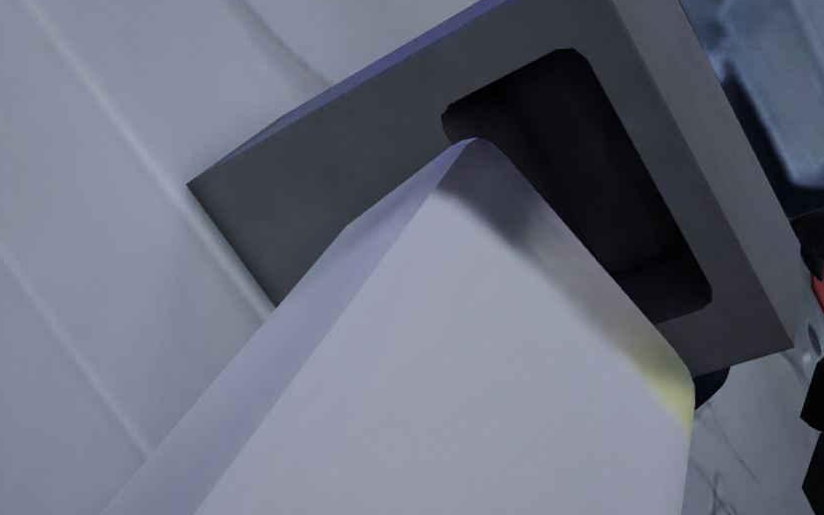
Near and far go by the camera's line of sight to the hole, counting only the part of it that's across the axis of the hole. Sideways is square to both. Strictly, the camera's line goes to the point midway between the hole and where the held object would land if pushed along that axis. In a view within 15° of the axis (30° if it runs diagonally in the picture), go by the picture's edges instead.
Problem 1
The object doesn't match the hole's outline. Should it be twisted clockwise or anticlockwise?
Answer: clockwise
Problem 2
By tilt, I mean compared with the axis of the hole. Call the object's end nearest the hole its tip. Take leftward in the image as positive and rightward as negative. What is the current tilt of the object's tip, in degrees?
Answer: 3°
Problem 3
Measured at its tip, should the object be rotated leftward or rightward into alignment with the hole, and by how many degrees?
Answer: Rightward, 3°
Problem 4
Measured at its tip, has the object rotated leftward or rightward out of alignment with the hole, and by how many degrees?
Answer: Leftward, 3°
